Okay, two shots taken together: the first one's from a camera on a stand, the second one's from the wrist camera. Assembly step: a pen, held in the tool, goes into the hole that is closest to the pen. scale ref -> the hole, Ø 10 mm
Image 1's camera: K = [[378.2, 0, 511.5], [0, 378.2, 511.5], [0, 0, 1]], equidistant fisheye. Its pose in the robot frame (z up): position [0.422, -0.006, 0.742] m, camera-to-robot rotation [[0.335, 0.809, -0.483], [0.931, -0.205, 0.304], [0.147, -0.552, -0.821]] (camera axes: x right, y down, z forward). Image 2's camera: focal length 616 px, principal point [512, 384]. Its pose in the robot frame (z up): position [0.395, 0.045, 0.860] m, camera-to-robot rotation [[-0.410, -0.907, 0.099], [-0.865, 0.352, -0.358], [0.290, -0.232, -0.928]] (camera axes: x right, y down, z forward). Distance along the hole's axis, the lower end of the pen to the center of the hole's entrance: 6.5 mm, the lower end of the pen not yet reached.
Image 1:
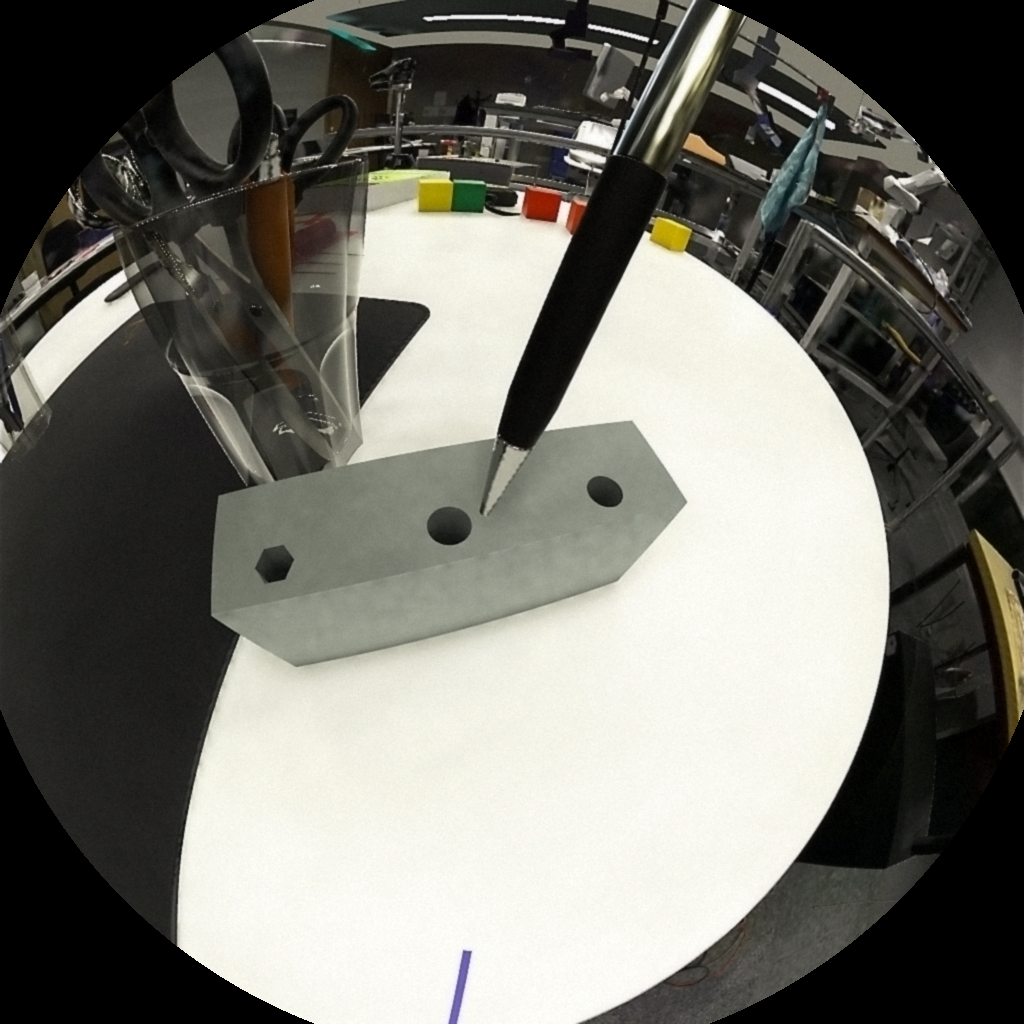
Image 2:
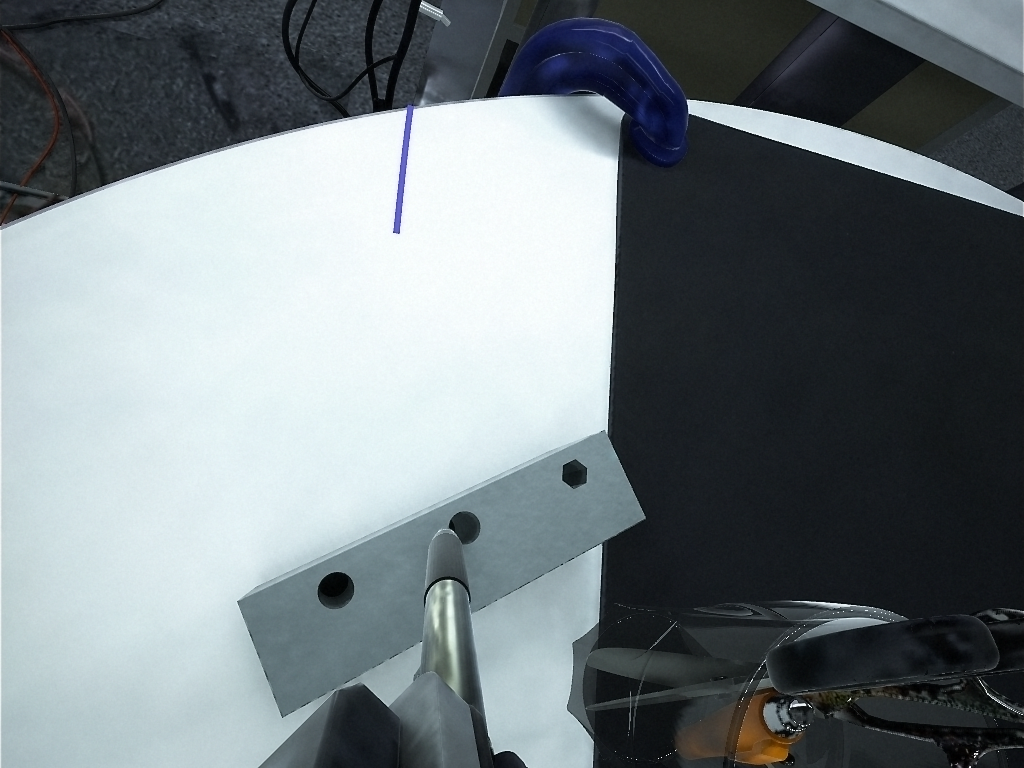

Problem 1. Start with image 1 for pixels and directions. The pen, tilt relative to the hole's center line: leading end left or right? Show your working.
Leading end at [484, 512]
50 mm back along its center line: [589, 274]
If it were straight, that would be at [525, 272]
The difference has a component of 74.0 px right
At about 7.76 px/mm, that's 74.0 / 7.76 = 9.5 mm
Its rear end leans asin(9.5 / 50) = 11° that way, so its leading end points left
=> left

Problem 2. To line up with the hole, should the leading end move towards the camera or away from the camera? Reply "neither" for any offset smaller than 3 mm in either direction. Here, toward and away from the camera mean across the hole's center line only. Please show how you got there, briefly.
Image 1: leading end at [484, 512], hole at [449, 525]
Image 2: leading end at [445, 528], hole at [464, 527]
Let g be the gap along the axis, d the offset away from image 1's camera, and s the offset to the right in image 1
s ≈ 7.3 mm
In image 1 it looks 2.7 mm out along the axis: 0.52 g + 0.85 d - 0.07 s = 2.7
In image 2 it looks -0.1 mm across the axis (down is positive): 1.0 d + 0.02 s = -0.1
Solving: g = 6.6 mm, d = -0.2 mm
=> neither

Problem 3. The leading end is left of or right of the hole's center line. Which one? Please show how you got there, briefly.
Leading end at [484, 512], hole at [449, 525]
Gap along the axis ≈ 6.5 mm
Pushed straight in, it lands at [481, 529]
Its miss has a component of 32.7 px right
Scale that way ≈ 4.5 px/mm
Offset = 32.7 / 4.5 = 7.3 mm
=> right

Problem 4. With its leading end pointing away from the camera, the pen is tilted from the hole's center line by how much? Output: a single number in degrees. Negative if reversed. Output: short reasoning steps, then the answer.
If it were straight, the pen would be seen about 34° from end-on
It's seen about 46° from end-on
Its rear end leans 46 - 34 = 12° away from the camera, so its leading end points towards the camera
=> -12
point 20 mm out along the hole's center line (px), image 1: [450, 466]
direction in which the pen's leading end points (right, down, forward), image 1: [-0.33, 0.67, 0.67]
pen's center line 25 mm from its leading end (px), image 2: [445, 547]
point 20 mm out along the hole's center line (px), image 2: [480, 526]
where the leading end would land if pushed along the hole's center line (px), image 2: [441, 529]
